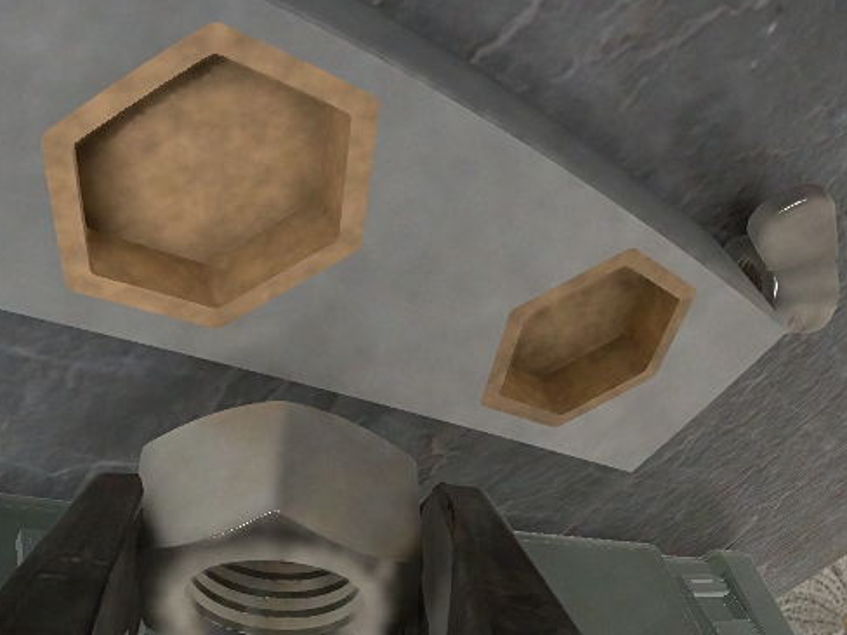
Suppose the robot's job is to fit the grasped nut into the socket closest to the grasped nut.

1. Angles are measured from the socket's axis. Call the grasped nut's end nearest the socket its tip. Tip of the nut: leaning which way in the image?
Right
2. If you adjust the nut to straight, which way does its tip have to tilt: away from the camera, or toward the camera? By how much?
Toward the camera, 3.7 degrees
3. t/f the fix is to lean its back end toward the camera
false
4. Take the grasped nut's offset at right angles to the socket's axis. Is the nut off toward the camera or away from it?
away
